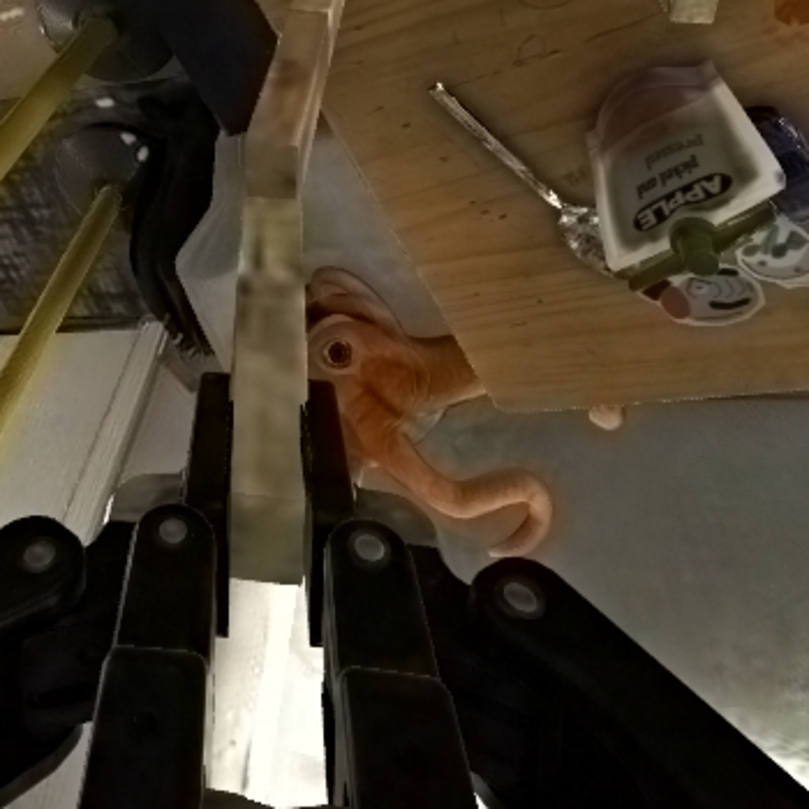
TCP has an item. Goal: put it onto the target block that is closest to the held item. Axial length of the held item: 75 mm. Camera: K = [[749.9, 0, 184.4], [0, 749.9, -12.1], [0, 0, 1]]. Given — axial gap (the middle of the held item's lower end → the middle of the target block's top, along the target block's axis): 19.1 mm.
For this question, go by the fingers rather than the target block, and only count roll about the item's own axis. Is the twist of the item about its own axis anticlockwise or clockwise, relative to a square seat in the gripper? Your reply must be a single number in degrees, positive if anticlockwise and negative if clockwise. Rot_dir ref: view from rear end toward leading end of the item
-1.5
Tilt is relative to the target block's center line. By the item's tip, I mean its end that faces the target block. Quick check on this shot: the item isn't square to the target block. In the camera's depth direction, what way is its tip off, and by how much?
Away from the camera, 5.8°
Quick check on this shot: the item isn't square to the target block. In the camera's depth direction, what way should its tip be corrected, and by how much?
Toward the camera, 5.8°
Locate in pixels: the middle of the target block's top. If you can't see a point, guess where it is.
(270, 177)
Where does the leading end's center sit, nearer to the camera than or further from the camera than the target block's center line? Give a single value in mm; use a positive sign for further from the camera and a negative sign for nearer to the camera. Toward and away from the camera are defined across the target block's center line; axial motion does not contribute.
1.7
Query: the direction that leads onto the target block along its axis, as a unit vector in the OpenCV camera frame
[0.29, -0.46, 0.84]
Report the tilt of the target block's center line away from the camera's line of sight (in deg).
43.0°
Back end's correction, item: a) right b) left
b
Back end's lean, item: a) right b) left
a
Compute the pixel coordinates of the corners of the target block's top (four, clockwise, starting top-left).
(243, 138), (297, 145), (297, 214), (246, 206)
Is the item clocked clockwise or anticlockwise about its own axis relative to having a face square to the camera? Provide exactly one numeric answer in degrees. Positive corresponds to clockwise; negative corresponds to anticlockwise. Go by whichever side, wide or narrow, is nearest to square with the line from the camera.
2.2
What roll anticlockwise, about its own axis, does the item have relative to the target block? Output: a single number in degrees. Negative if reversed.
-3.4
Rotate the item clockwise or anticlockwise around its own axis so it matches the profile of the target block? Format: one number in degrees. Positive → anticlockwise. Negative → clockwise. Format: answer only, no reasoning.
3.4
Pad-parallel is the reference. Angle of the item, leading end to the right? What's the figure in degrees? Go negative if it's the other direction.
1.1
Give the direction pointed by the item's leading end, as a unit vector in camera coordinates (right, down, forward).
[0.11, -0.41, 0.91]
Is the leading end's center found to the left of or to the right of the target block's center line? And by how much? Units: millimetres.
Right, 3.7 mm
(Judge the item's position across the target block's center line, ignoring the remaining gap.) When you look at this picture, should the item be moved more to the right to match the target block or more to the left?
left
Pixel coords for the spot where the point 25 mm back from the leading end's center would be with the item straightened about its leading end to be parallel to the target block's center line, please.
(249, 312)
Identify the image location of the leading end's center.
(269, 234)
